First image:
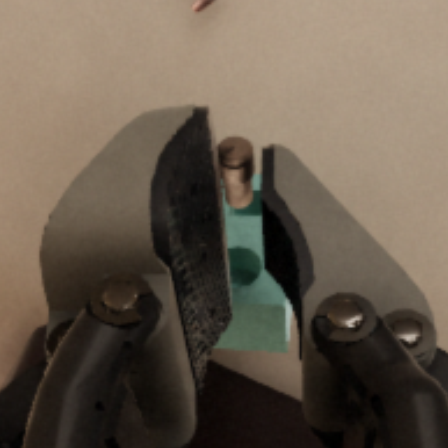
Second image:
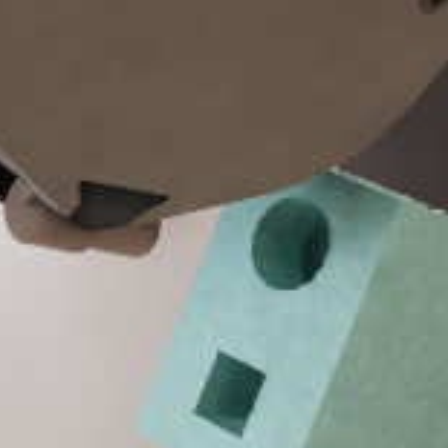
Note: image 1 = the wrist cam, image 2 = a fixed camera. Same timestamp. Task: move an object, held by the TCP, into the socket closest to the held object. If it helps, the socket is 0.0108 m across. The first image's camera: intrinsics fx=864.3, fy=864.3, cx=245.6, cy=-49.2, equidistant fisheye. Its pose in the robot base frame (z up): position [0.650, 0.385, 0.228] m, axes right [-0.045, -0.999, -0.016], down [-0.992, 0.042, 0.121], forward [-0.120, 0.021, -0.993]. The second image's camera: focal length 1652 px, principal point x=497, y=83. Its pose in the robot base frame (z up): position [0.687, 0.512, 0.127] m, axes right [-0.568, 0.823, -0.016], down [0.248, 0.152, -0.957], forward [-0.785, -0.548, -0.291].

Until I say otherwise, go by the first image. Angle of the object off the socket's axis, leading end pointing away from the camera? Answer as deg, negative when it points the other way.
-2

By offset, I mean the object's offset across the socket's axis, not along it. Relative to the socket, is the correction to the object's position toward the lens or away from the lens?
Toward the lens

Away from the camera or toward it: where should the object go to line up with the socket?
Toward it

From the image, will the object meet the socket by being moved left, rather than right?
Yes
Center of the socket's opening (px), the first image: x=237, y=266
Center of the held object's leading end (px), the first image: x=239, y=199
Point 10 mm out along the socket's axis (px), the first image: x=234, y=242
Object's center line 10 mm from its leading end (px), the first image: x=236, y=167
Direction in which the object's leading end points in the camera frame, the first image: [0.05, 0.82, 0.57]
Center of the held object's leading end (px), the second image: x=143, y=231
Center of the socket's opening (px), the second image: x=289, y=243
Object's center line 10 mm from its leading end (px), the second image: x=72, y=215
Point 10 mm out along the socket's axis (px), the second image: x=234, y=227
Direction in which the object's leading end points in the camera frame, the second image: [0.51, 0.23, 0.83]
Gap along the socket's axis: 21.3 mm
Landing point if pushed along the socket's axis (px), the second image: x=270, y=265
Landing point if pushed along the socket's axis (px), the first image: x=245, y=255

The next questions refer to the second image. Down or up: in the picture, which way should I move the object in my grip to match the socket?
up
